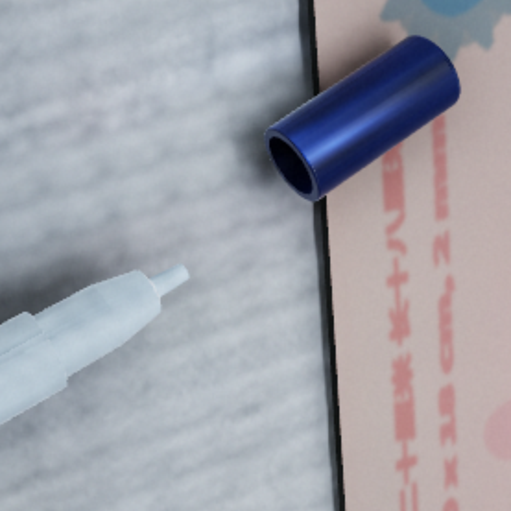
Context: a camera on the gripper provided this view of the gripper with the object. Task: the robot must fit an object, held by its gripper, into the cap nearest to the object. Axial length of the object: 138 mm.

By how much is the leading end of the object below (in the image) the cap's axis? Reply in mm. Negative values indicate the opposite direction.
4.5

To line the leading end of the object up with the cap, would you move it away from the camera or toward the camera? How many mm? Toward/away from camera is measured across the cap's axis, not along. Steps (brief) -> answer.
Leading end at (184, 271), cap at (290, 165)
Gap along the axis ≈ 26.1 mm
Pushed straight in, it lands at (310, 184)
Its miss has a component of 5.3 px toward the camera
Scale that way ≈ 2.07 px/mm
Offset = 5.3 / 2.07 = 2.6 mm
Answer: Away, 2.6 mm

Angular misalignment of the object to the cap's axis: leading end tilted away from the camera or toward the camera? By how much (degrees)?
Away, 4 degrees

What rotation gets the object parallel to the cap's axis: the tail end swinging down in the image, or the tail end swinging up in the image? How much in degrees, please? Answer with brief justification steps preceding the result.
Leading end at (184, 271)
30 mm back along its center line: (26, 359)
If it were straight, that would be at (33, 374)
The difference has a component of 15.8 px up in the image
At about 6.29 px/mm, that's 15.8 / 6.29 = 2.5 mm
Its tail end leans asin(2.5 / 30) = 5° that way, so its leading end points down in the image
Answer: Down, 5 degrees

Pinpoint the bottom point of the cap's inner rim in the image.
(310, 194)

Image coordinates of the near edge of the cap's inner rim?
(300, 158)

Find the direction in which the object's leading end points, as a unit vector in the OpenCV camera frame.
[0.86, -0.47, 0.21]

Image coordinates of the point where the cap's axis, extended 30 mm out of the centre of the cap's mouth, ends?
(146, 263)

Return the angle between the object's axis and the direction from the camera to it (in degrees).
73 degrees
